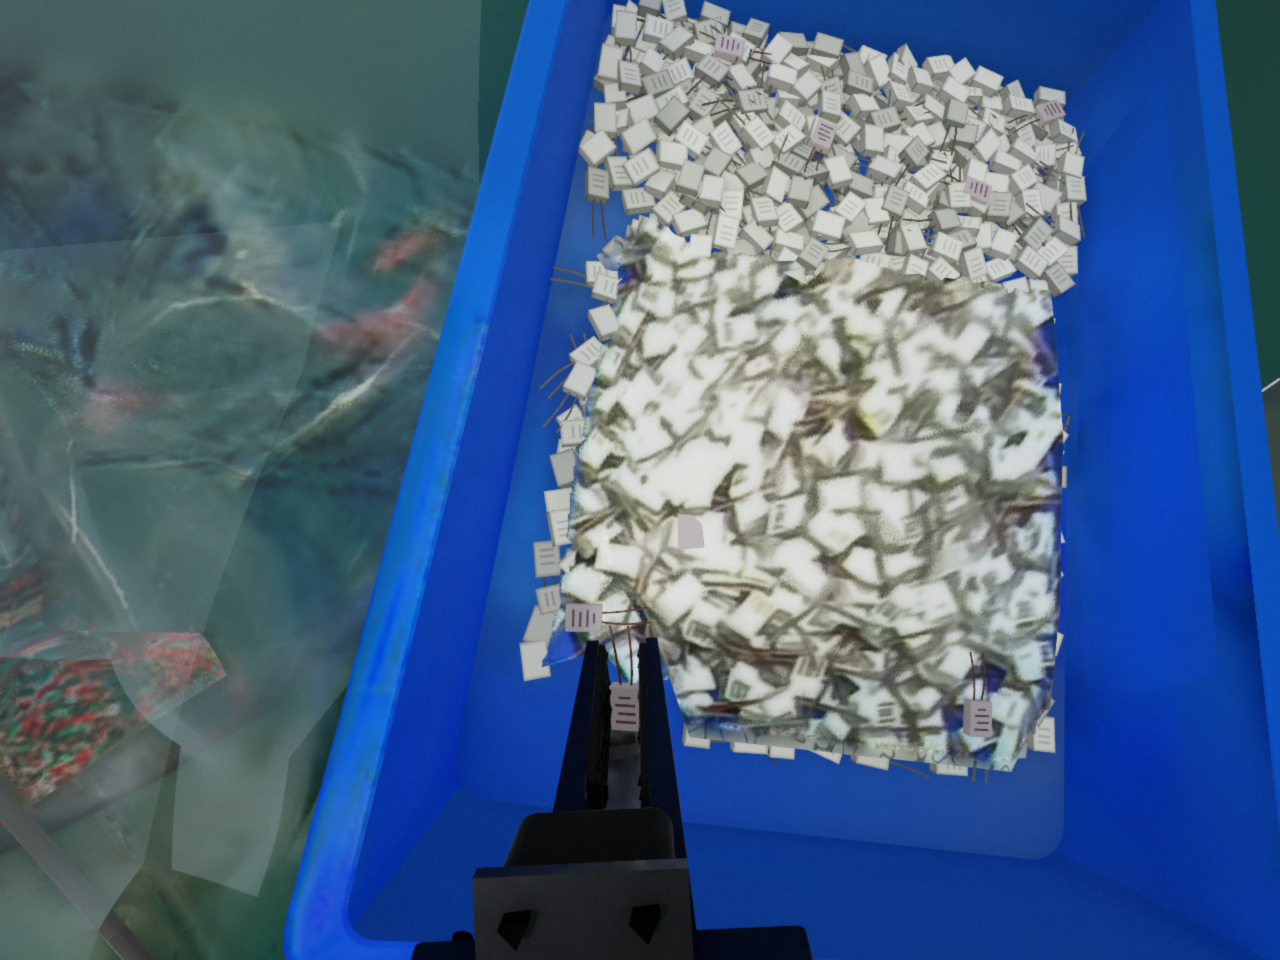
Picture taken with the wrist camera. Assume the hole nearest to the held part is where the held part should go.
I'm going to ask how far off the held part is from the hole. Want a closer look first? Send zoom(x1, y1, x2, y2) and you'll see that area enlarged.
zoom(530, 610, 710, 790)
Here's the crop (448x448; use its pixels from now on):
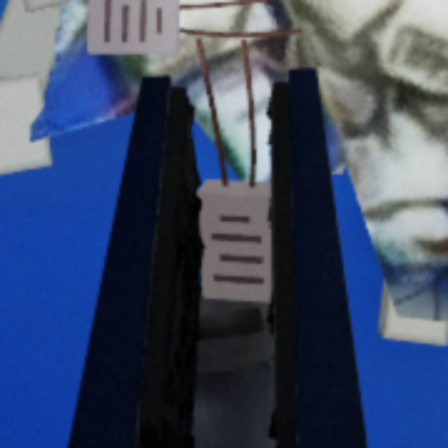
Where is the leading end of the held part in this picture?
(244, 293)
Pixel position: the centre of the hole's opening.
(214, 325)
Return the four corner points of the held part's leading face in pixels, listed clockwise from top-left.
(211, 282), (287, 287), (279, 305), (201, 299)
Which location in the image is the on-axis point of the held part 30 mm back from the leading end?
(231, 72)
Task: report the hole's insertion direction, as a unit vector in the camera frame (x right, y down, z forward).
[0.07, 1.00, 0.03]
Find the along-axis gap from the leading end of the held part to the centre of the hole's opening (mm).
3 mm
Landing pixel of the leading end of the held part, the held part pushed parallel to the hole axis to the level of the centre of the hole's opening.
(246, 316)
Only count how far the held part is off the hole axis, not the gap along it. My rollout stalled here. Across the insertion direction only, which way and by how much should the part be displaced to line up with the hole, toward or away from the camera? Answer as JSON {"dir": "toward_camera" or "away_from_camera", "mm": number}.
{"dir": "toward_camera", "mm": 2}
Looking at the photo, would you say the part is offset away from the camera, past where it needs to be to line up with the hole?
Yes
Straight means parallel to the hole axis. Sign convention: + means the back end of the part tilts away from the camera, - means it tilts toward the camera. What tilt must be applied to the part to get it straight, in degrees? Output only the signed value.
+3
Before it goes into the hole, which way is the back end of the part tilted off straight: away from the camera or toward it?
The back end is tilted 3° toward the camera.
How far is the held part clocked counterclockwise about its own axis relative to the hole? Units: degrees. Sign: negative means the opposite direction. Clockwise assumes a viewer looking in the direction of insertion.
-23
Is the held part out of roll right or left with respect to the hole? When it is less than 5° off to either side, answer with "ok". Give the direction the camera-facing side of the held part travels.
left
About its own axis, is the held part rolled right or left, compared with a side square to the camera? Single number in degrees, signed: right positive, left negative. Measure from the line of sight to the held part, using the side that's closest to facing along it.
-17
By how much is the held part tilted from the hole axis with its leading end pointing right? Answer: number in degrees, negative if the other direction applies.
0
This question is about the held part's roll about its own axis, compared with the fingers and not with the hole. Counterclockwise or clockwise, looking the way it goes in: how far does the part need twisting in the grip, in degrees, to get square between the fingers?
counterclockwise, 13 degrees
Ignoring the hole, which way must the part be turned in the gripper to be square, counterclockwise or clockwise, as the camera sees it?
It must be turned counterclockwise in the gripper.
